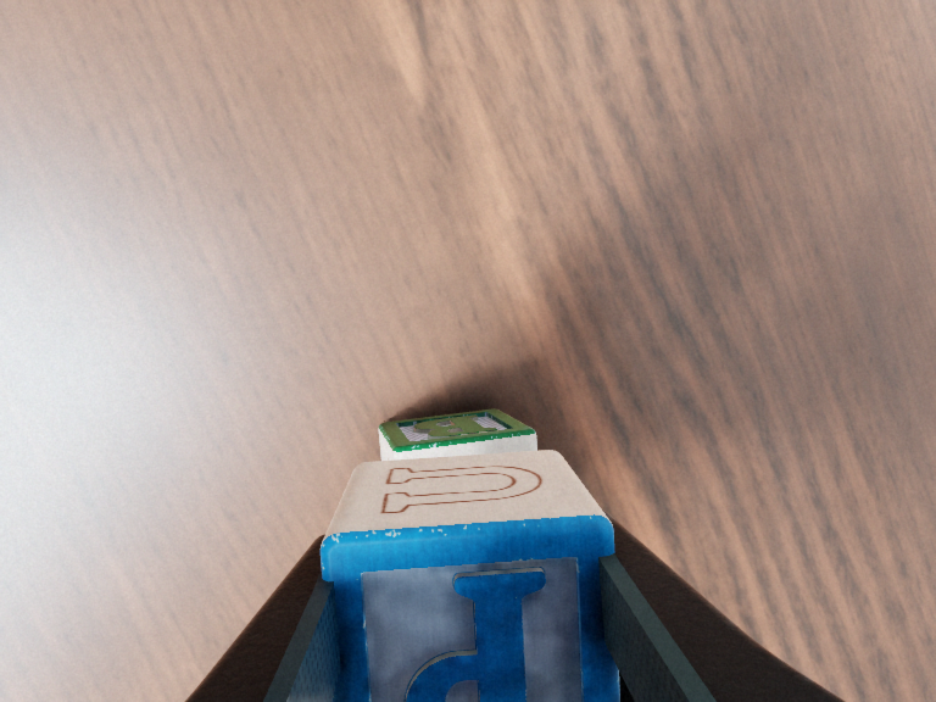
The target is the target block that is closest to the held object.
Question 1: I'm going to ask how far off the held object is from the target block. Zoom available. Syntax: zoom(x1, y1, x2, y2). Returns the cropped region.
zoom(170, 162, 710, 702)
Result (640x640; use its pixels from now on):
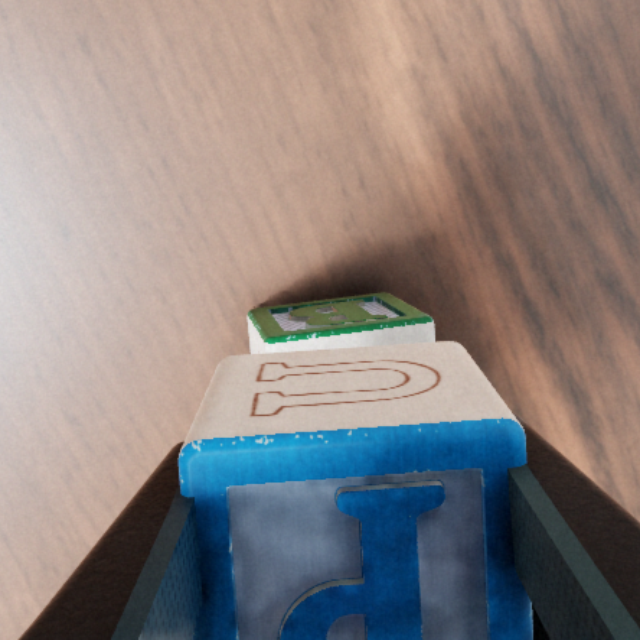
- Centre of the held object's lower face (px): (348, 466)
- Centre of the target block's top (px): (360, 413)
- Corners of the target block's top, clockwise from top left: (265, 338), (435, 315), (448, 483), (282, 514)
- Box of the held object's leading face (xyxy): [215, 337, 475, 593]
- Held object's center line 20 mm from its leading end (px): (356, 543)
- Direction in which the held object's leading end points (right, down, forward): [-0.05, -0.10, 0.99]
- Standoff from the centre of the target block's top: 40 mm
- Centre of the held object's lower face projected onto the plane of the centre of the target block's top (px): (295, 383)

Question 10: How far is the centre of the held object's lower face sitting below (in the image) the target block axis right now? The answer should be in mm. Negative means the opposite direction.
-6

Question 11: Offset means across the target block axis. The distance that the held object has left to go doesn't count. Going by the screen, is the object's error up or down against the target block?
The error is up on the screen.

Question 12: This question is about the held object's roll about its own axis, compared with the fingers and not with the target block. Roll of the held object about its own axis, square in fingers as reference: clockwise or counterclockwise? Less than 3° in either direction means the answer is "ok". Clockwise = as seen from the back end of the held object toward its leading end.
ok

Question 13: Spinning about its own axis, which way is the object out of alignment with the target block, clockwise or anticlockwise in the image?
It's out clockwise.

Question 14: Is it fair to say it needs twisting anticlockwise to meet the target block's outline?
Yes

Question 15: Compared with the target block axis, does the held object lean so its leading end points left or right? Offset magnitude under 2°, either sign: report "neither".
Right

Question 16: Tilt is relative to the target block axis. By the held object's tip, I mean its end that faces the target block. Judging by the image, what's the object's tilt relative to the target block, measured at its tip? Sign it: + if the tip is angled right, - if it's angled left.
11°

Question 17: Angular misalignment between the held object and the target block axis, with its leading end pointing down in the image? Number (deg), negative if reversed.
-1
